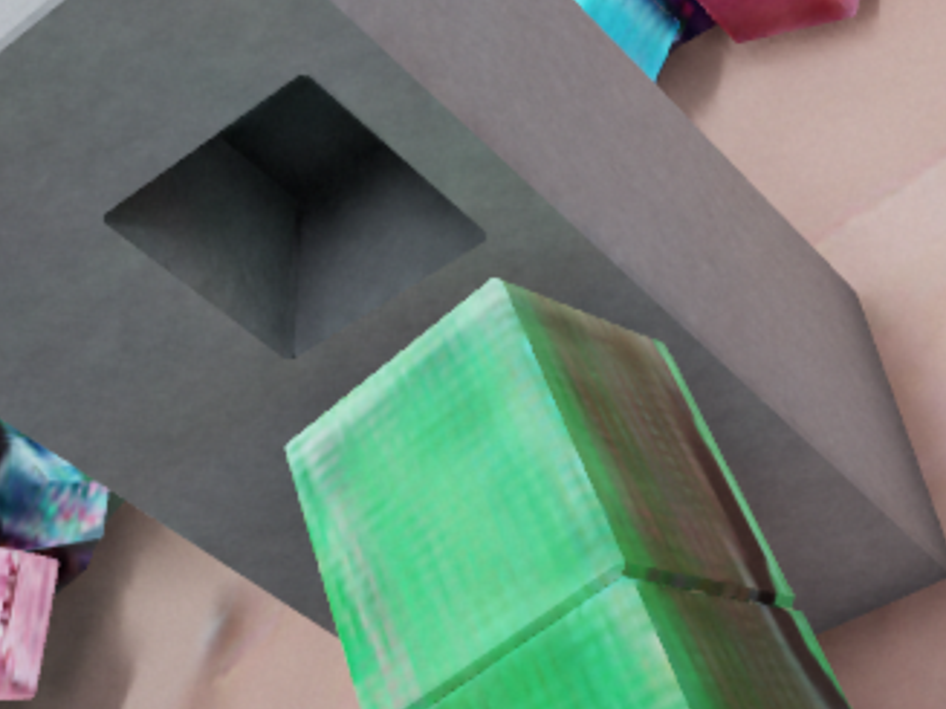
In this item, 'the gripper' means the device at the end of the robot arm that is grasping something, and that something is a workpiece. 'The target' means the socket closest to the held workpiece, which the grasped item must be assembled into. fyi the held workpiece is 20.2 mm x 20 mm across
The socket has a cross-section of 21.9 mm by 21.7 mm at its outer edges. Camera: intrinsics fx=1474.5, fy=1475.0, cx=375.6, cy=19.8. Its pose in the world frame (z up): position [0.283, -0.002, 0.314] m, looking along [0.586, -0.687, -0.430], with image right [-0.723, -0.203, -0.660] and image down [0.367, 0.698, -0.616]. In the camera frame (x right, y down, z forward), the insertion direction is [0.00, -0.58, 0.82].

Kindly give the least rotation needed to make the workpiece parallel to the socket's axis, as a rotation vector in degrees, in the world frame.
[19, 5, -6]
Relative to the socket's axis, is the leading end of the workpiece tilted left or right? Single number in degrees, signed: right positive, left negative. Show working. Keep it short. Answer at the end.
Leading end at (477, 390)
10 mm back along its center line: (530, 522)
If it were straight, that would be at (486, 513)
The difference has a component of 46.6 px right
At about 15.58 px/mm, that's 46.6 / 15.58 = 3.0 mm
Its rear end leans asin(3.0 / 10) = 17° that way, so its leading end points left
So: -17
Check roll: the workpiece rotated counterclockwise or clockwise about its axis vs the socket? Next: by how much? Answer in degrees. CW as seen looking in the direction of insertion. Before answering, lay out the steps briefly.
Across its leading end, its midline runs from (377, 468) to (585, 307)
Matched to the socket, that would run from (370, 466) to (591, 310)
So it's rolled about 4° counterclockwise
So: Counterclockwise, 4 degrees
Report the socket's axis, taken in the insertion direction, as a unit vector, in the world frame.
[0.26, -0.96, 0.00]
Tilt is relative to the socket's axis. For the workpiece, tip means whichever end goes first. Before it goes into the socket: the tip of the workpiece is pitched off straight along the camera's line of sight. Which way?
Toward the lens
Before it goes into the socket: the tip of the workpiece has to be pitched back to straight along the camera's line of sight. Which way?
Away from the lens
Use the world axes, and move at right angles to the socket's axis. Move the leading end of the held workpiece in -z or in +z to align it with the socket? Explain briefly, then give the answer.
Move right ≈ -13.4 mm, along [-0.72, -0.20, -0.66]
Move away from the camera ≈ 0.2 mm, along [0.64, 0.17, -0.75]
z: -13.4 × -0.66 + 0.2 × -0.75 = 8.7 mm
So: +z
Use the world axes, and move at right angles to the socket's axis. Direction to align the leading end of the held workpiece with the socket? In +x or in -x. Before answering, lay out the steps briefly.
Move right ≈ -13.4 mm, along [-0.72, -0.20, -0.66]
Move away from the camera ≈ 0.2 mm, along [0.64, 0.17, -0.75]
x: -13.4 × -0.72 + 0.2 × 0.64 = 9.8 mm
So: +x
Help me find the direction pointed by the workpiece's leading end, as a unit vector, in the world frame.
[0.35, -0.88, 0.33]
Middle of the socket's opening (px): (295, 227)
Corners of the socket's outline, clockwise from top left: (98, 218), (304, 71), (491, 237), (288, 362)
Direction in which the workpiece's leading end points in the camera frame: [-0.29, -0.68, 0.67]
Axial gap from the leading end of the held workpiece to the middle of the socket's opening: 16.5 mm
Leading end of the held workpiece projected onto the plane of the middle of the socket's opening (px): (466, 225)
